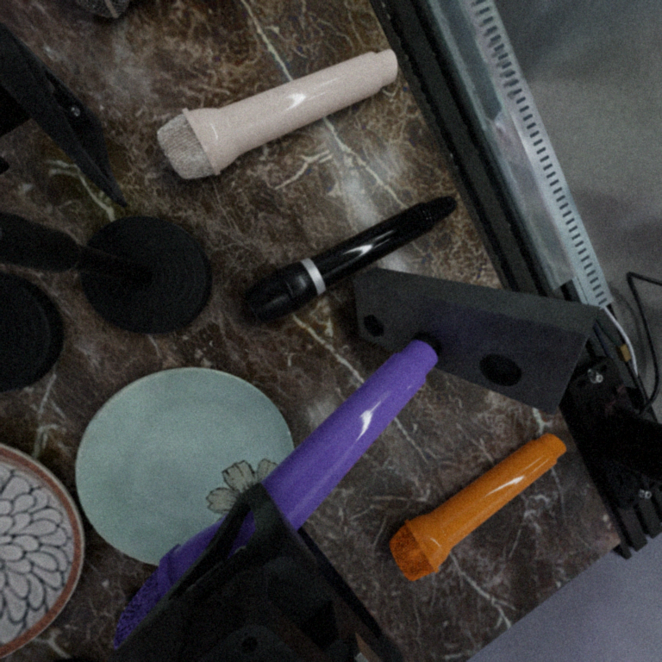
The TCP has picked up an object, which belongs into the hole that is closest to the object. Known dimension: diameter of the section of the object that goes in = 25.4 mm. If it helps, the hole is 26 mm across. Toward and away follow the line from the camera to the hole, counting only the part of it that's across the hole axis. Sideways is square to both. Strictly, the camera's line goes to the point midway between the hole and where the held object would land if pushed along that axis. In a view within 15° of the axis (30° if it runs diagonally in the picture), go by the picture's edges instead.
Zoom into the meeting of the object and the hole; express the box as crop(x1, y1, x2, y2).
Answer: crop(320, 300, 470, 450)
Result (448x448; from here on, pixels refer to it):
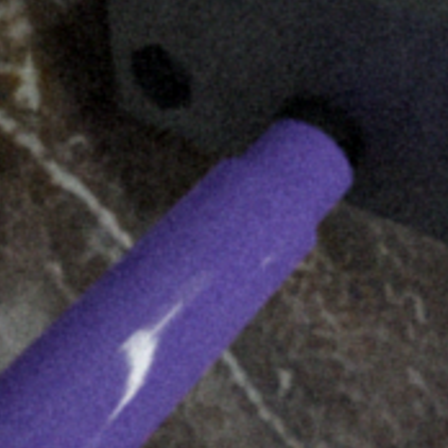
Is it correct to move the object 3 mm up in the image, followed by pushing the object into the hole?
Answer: No. Tilt the object's back end 12 degrees closer to the camera, pivoting on its leading end. Then make that move, and slide it straight in.
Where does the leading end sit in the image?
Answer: [311, 154]
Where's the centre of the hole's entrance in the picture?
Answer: [318, 133]
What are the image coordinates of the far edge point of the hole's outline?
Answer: [295, 156]
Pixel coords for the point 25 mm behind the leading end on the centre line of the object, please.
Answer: [253, 215]
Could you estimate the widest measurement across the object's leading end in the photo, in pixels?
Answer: 99
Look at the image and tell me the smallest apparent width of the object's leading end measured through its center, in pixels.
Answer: 51
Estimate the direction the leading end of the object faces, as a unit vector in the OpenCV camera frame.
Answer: [0.72, -0.59, 0.37]
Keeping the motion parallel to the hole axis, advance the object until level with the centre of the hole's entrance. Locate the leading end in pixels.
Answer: [326, 139]
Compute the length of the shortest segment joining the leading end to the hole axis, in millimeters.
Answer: 3
